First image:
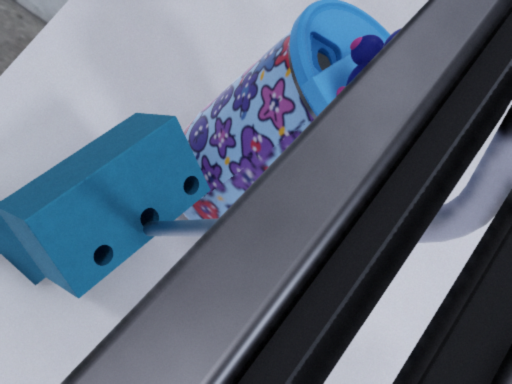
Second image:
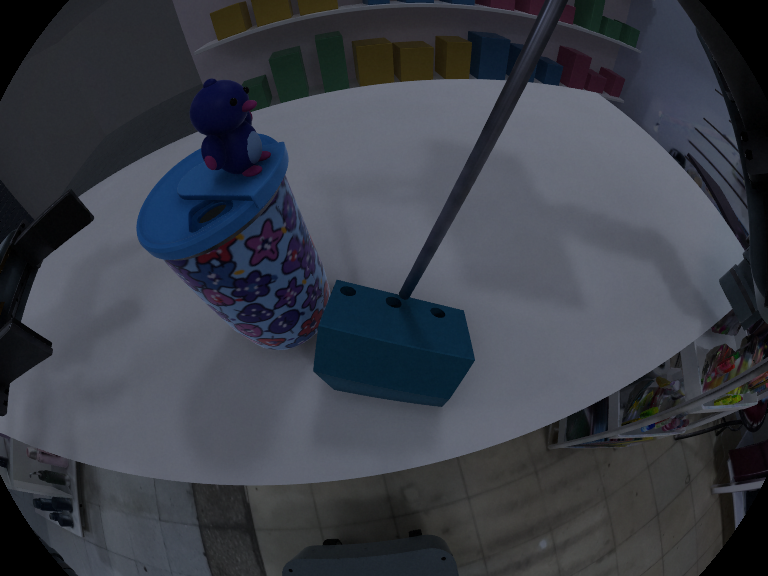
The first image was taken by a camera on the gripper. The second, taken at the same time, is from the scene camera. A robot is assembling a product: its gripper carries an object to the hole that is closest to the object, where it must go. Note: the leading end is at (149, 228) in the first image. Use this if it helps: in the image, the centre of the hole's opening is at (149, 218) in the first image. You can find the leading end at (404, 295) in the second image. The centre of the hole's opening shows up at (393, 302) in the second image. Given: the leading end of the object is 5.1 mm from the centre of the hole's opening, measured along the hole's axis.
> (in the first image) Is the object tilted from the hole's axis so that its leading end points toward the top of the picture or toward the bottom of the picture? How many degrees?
8 deg down
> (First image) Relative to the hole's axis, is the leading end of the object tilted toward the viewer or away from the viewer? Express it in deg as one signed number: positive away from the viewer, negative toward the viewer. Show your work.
Leading end at (149, 228)
50 mm back along its center line: (196, 223)
If it were straight, that would be at (228, 257)
The difference has a component of 35.6 px toward the viewer
At about 2.25 px/mm, that's 35.6 / 2.25 = 15.8 mm
Its tail end leans asin(15.8 / 50) = 18° that way, so its leading end points away from the viewer
Answer: 18
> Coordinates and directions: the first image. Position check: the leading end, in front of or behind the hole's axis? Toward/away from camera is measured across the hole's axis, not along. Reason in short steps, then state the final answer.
The first image: leading end at (149, 228), hole at (149, 218)
The second image: leading end at (404, 295), hole at (393, 302)
Let g be the gap along the axis, d the offset away from the first image's camera, and s the offset downward in the first image
s ≈ 4.0 mm
In the first image it looks 1.5 mm out along the axis: 0.56 g + 0.83 d - 0.01 s = 1.5
In the second image it looks 5.1 mm out along the axis: 0.82 g + 0.41 d + 0.39 s = 5.1
Solving: g = 5.1 mm, d = -1.6 mm
Answer: in front
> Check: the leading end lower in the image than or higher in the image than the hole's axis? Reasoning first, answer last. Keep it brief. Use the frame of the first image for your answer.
Leading end at (149, 228), hole at (149, 218)
Gap along the axis ≈ 5.1 mm
Pushed straight in, it lands at (143, 226)
Its miss has a component of 9.7 px toward the bottom of the picture
Scale that way ≈ 2.41 px/mm
Offset = 9.7 / 2.41 = 4.0 mm
Answer: lower
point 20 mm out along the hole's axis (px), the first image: (177, 227)
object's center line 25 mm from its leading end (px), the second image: (421, 265)
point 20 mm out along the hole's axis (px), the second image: (403, 269)
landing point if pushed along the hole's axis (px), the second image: (401, 302)
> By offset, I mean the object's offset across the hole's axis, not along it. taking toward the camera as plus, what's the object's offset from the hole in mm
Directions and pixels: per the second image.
-1.7 mm
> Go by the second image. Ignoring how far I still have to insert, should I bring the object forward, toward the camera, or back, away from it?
I should bring it forward.
